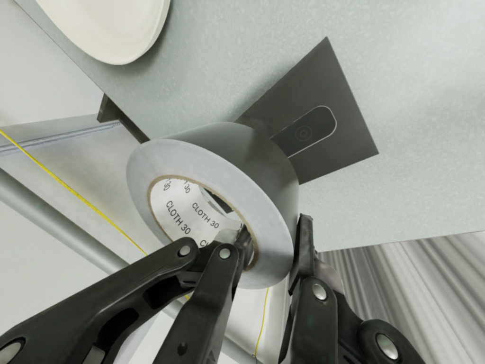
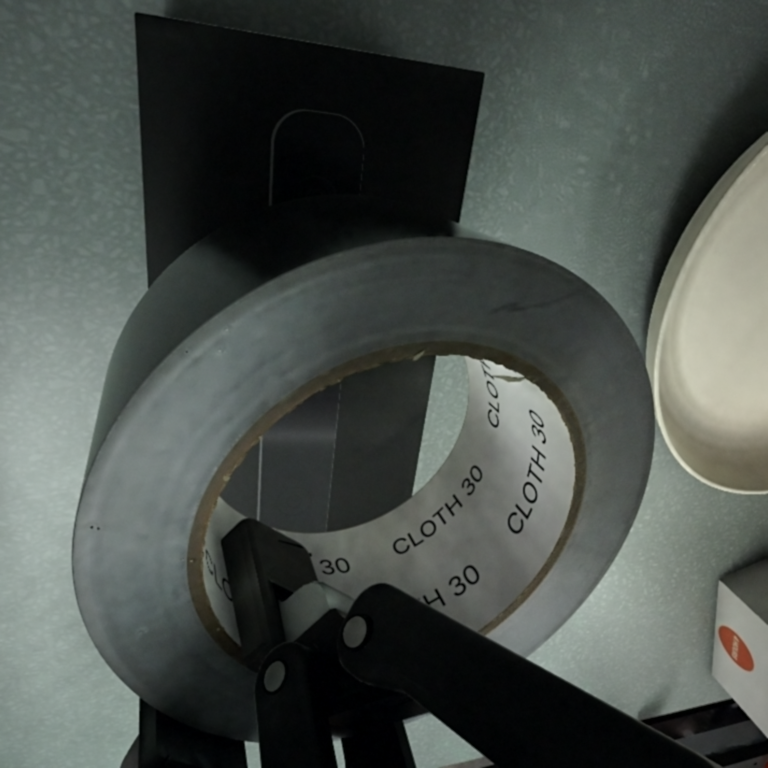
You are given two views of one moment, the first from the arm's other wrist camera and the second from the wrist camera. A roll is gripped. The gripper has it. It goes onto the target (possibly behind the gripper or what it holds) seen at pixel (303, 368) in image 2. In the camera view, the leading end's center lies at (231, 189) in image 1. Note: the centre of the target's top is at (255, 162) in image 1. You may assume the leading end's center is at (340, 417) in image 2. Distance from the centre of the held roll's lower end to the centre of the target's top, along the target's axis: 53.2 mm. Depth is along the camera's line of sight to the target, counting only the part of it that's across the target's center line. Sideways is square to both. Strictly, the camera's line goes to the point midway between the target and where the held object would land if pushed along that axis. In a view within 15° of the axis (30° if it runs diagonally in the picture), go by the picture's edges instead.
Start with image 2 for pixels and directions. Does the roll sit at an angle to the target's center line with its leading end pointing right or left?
left
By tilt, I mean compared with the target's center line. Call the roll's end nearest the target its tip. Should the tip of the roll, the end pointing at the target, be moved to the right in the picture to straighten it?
Yes
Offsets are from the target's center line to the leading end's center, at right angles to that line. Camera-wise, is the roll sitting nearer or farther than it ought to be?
nearer
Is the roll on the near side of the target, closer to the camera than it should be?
Yes
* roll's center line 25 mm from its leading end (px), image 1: (217, 206)
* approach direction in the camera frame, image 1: [0.33, -0.53, 0.78]
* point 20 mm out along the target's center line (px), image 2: (311, 393)
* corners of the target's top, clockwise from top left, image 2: (132, 9), (487, 70), (400, 571), (161, 596)
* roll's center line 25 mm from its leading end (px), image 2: (368, 468)
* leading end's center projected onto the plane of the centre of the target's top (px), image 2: (311, 344)
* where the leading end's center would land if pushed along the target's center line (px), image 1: (249, 164)
